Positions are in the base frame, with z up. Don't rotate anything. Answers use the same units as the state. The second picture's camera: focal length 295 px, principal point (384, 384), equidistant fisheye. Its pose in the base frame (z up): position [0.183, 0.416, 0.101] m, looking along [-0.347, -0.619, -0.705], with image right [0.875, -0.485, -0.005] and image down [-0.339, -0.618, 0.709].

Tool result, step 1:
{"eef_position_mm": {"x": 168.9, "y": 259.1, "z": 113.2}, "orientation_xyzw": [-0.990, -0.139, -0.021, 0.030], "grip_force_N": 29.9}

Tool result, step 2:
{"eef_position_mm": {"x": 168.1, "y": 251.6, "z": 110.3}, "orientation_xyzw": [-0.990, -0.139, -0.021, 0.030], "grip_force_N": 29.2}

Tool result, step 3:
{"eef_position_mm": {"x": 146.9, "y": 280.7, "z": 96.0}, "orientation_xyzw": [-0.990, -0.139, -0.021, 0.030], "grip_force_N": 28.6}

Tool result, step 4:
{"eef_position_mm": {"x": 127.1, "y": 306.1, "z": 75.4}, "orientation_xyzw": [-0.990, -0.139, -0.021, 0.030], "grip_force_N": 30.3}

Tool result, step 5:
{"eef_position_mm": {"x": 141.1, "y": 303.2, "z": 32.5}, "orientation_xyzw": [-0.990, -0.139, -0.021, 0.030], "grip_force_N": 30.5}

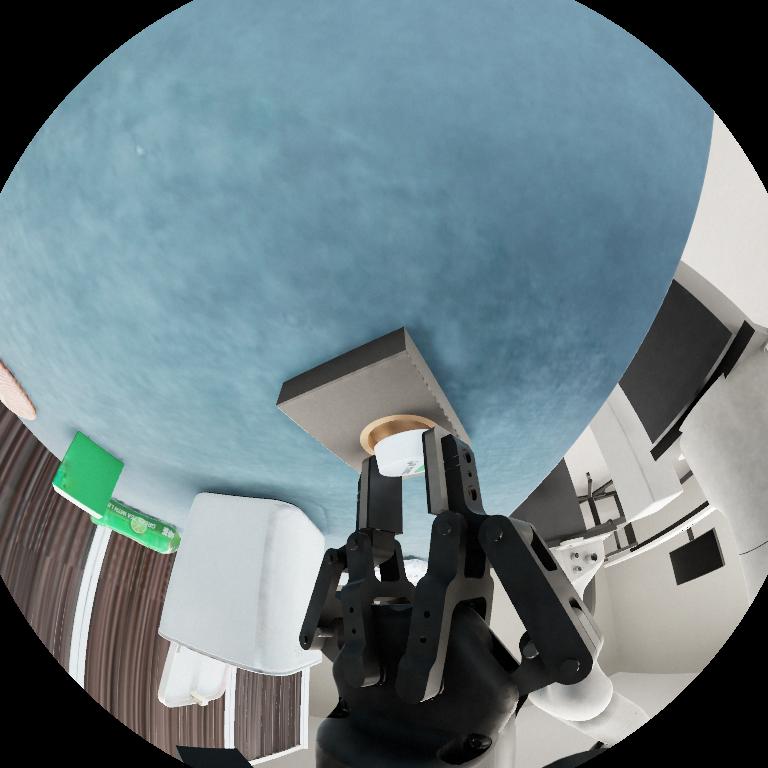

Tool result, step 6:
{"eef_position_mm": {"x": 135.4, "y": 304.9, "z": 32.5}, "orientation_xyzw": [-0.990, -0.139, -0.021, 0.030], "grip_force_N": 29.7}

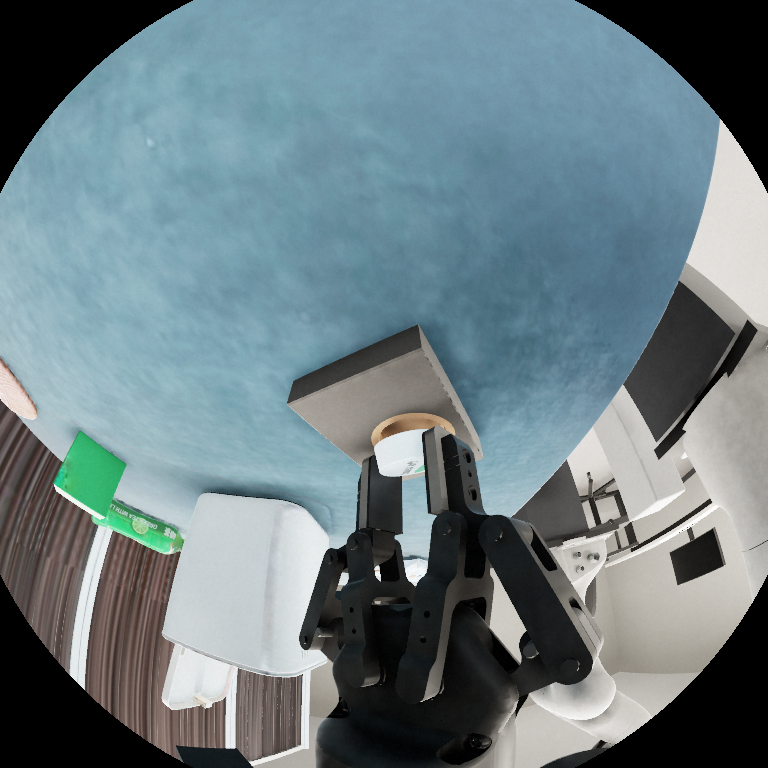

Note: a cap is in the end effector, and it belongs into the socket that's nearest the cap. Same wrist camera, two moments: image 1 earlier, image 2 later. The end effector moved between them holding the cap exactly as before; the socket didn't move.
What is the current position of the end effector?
{"x": 135.4, "y": 304.9, "z": 32.5}
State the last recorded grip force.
29.7 N
